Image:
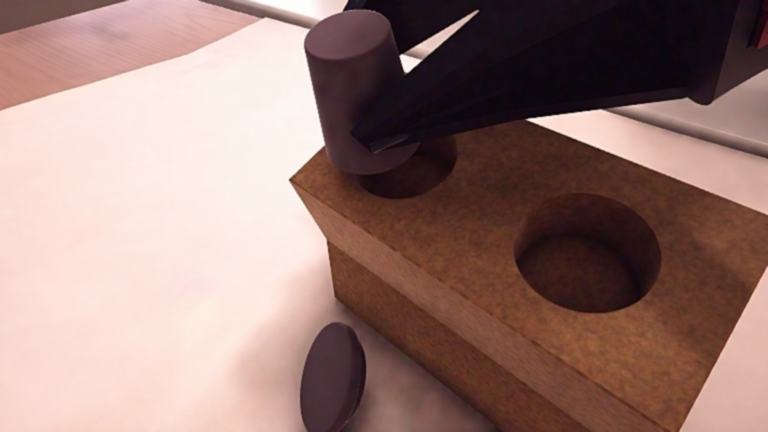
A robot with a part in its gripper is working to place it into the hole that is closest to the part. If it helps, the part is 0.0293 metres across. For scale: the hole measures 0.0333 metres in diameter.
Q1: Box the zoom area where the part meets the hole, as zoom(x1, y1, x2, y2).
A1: zoom(240, 20, 520, 300)
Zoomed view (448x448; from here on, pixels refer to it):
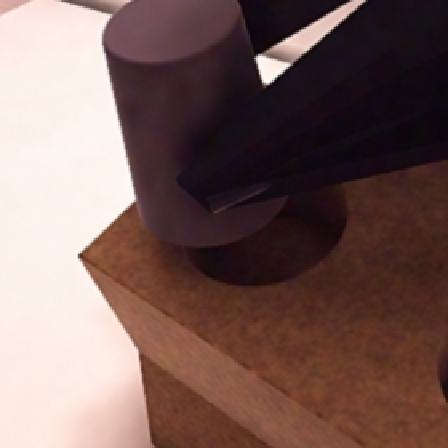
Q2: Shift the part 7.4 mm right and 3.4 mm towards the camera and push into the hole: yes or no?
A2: No. Swing the part's tail end 4 degrees left and 2 degrees towards the camera, pivoting on its leading end. Then make that move, and slide it straight in.
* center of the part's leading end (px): [212, 188]
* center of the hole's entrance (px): [261, 216]
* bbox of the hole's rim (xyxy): [179, 153, 348, 286]
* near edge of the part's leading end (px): [228, 243]
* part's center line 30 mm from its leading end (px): [177, 48]
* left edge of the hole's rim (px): [180, 242]
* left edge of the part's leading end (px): [137, 209]
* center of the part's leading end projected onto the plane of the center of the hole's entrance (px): [222, 215]
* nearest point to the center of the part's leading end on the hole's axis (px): [254, 188]
